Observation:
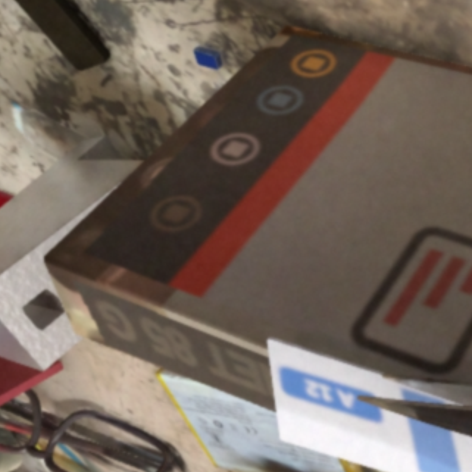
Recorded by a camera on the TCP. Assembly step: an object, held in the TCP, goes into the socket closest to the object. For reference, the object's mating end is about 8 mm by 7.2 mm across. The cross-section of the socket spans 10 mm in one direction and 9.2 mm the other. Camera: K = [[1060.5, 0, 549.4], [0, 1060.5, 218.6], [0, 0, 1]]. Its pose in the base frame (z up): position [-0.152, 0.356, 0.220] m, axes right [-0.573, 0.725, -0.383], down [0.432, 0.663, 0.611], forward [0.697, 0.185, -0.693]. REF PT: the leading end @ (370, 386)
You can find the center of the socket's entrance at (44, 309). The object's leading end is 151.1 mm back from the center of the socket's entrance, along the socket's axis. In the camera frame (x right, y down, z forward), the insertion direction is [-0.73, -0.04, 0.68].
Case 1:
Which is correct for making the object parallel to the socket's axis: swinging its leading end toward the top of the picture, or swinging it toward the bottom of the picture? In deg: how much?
Up, 1°
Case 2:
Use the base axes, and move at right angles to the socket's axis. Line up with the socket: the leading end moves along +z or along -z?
+z
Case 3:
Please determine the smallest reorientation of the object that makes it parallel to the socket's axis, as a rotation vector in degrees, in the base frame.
[0, 1, -1]
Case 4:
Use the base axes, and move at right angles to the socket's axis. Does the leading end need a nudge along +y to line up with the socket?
No
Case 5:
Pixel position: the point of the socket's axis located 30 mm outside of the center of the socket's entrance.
(88, 319)
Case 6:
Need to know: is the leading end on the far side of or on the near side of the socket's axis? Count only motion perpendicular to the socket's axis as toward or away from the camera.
Far side
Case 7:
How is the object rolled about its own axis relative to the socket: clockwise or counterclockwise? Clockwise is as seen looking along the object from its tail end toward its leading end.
Clockwise
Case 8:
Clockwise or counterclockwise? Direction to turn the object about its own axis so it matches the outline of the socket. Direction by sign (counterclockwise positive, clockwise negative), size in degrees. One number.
6
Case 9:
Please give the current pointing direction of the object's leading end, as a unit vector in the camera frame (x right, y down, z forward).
[-0.73, -0.02, 0.68]
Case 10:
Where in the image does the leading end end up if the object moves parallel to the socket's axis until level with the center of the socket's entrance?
(57, 310)
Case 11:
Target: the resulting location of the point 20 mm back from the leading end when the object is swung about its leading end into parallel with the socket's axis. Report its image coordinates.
(436, 402)
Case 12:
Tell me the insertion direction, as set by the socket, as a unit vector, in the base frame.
[0.88, -0.43, -0.22]
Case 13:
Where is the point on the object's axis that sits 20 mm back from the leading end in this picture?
(437, 400)
